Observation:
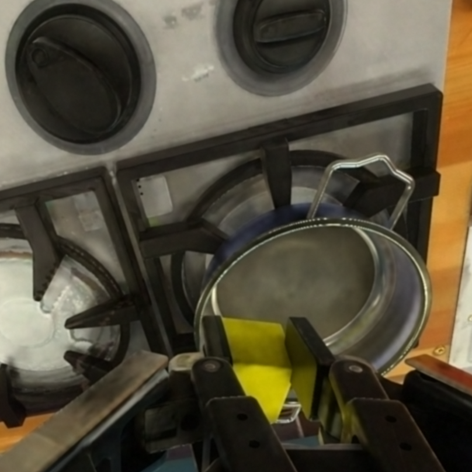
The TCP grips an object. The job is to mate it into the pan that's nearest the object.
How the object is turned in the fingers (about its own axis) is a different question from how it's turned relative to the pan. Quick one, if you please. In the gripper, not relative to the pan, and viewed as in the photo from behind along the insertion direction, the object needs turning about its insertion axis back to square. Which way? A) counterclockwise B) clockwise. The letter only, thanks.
A

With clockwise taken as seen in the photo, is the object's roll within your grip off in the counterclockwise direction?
No

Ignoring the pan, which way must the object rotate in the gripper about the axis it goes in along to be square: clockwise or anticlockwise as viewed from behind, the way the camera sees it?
anticlockwise

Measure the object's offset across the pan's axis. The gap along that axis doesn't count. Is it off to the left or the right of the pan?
left

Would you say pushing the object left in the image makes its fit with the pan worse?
Yes

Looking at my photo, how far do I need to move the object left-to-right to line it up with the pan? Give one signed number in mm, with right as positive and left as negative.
+31.1 mm
